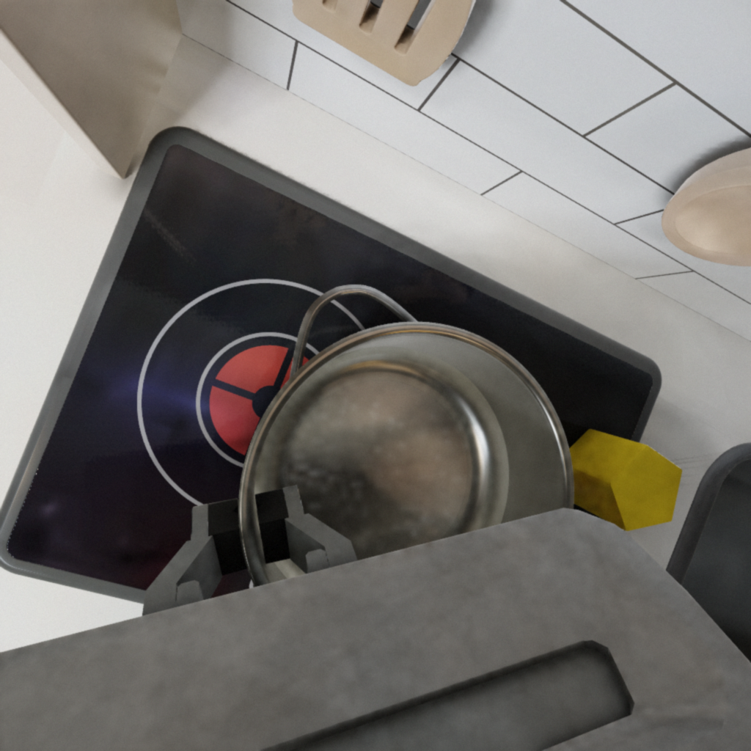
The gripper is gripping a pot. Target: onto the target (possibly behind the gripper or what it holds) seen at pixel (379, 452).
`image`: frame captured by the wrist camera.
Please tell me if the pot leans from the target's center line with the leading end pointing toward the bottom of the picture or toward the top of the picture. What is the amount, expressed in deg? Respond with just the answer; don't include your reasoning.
7° down

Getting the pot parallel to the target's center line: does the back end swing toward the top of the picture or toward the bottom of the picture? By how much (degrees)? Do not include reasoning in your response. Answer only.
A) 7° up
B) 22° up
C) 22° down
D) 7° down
D

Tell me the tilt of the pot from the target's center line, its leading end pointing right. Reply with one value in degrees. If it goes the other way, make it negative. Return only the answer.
-1

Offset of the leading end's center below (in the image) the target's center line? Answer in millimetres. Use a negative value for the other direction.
6.7

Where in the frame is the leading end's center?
[380, 474]

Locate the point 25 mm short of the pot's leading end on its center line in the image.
[397, 484]

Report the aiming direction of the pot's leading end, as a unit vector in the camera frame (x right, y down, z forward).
[-0.26, 0.04, 0.96]

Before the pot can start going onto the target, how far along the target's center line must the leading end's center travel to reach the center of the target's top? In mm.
12.0 mm

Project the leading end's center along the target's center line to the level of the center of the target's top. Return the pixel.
[373, 466]

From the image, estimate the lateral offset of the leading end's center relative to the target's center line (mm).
7.3
